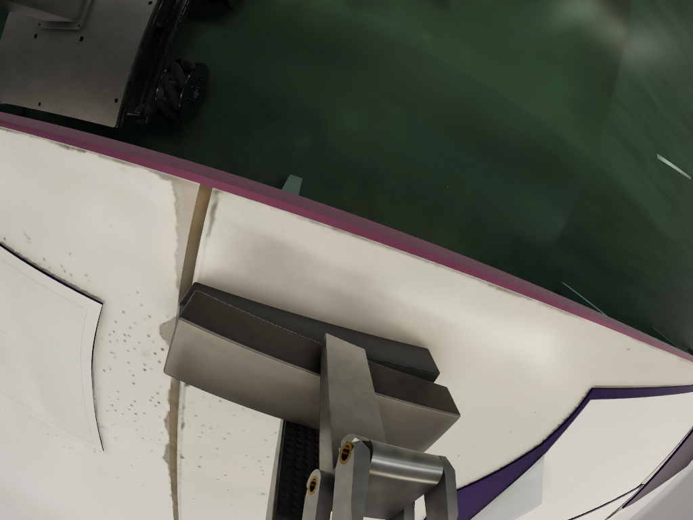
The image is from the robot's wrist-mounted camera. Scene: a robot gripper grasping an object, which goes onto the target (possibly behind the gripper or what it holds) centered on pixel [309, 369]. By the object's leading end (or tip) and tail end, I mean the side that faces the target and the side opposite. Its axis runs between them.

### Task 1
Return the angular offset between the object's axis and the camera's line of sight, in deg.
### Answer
42°

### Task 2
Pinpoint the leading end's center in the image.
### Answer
(321, 372)

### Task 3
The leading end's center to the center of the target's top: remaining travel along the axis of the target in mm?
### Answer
5 mm

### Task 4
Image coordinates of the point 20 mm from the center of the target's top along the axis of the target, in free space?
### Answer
(310, 395)

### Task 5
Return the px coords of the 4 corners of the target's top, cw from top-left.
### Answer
(178, 301), (442, 372), (414, 412), (172, 353)

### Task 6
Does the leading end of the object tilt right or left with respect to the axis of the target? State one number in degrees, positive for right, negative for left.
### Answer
0

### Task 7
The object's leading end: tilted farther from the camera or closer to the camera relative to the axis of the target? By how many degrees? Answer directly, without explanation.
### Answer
0°

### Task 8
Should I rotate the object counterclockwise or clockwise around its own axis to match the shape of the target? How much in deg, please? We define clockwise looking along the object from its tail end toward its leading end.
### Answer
Counterclockwise, 8°

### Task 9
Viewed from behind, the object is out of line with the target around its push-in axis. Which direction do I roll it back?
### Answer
Counterclockwise

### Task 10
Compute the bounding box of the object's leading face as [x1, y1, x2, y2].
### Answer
[178, 287, 448, 423]

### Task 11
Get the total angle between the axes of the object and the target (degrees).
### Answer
0°
